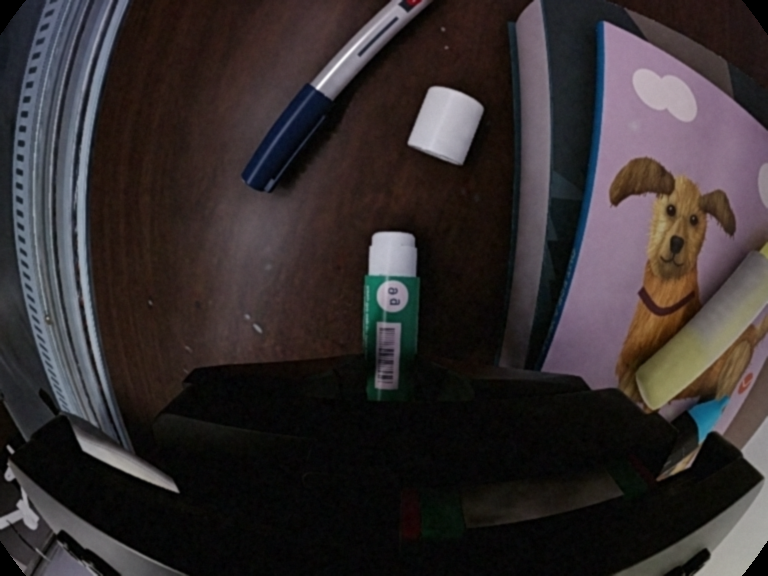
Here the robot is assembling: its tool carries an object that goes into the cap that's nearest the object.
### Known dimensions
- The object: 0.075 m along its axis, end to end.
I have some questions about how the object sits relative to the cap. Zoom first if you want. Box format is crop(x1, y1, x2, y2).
crop(270, 110, 620, 460)
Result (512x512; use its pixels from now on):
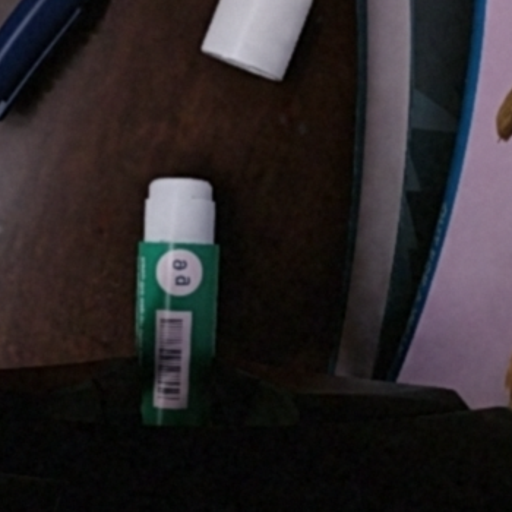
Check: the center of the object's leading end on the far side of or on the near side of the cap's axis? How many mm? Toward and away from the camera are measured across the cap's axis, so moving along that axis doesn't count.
Hard to tell from this view: somewhere between 9.0 mm to the near side and 16.0 mm to the far side. I'd look again from closer, or from another side.
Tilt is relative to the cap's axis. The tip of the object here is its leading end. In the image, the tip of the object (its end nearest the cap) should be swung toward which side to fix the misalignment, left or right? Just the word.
right
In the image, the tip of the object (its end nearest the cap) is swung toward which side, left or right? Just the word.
left
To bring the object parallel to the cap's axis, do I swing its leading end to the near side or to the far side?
Near side
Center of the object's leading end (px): (181, 182)
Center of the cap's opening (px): (241, 65)
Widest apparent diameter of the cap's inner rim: 74 px
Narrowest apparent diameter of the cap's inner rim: 4 px
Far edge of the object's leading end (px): (183, 186)
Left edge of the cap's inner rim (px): (206, 52)
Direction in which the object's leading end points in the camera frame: [0.04, -1.00, -0.03]
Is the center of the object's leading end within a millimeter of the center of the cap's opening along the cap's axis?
No
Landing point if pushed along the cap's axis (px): (227, 60)
